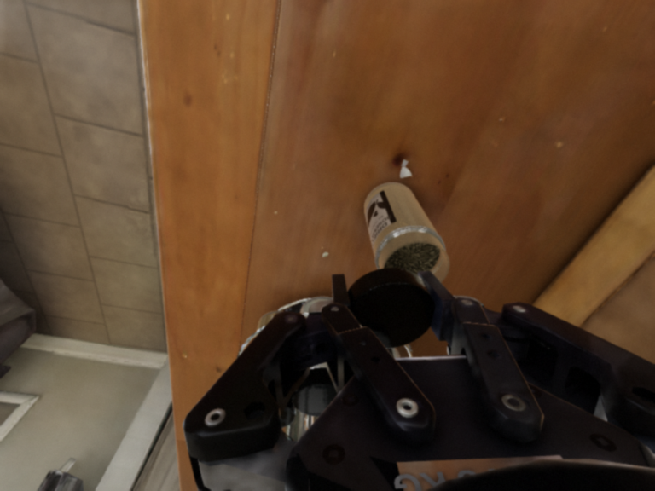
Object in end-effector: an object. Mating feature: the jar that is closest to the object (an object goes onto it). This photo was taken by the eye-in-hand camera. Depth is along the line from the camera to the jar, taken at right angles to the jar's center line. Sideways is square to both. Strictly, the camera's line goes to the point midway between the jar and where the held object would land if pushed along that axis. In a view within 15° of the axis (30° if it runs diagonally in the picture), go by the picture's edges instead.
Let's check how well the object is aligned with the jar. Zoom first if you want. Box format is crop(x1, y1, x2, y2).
crop(320, 150, 540, 370)
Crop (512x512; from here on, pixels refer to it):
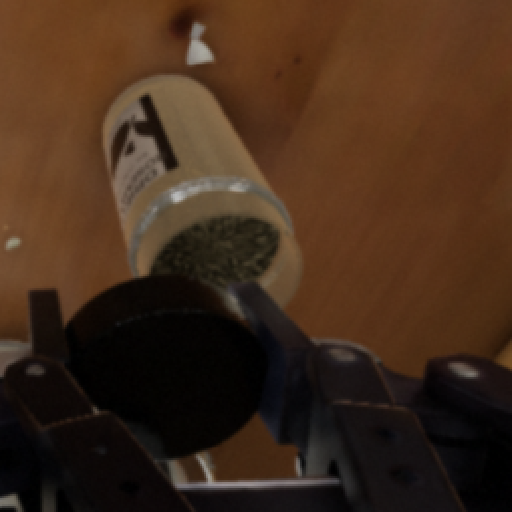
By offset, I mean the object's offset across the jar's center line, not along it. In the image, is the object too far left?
Yes
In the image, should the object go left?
No
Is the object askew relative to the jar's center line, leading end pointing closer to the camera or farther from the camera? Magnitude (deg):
0°
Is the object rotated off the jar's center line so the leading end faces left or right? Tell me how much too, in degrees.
Left, 3°
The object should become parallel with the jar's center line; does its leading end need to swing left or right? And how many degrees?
Right, 3°
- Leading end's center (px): (153, 353)
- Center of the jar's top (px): (222, 278)
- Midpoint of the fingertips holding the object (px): (140, 320)
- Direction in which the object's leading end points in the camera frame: [-0.05, -0.51, 0.86]
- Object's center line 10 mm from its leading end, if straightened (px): (161, 385)
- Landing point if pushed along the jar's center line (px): (140, 294)
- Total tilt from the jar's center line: 4°
